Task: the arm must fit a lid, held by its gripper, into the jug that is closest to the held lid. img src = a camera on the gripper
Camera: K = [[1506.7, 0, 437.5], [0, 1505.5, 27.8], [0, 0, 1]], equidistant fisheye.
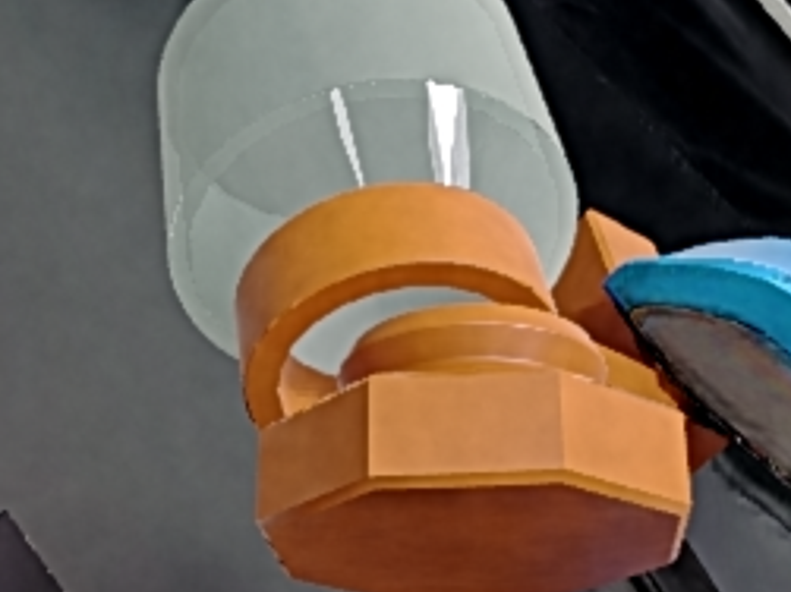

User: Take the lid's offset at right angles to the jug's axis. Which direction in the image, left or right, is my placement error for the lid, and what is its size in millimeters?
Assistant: Right, 8.0 mm
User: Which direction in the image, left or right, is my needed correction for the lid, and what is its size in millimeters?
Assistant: Left, 8.0 mm
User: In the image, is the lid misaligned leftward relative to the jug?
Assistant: No
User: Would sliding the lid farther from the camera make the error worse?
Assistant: No
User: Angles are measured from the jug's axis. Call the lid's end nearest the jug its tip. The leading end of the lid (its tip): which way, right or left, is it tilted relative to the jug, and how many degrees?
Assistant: Right, 12°
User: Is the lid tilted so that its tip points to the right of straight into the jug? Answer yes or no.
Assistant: yes
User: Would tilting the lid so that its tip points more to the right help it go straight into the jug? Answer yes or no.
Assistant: no
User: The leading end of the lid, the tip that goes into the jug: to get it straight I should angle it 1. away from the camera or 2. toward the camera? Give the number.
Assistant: 1
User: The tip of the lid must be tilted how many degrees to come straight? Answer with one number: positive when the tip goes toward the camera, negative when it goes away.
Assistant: -16°
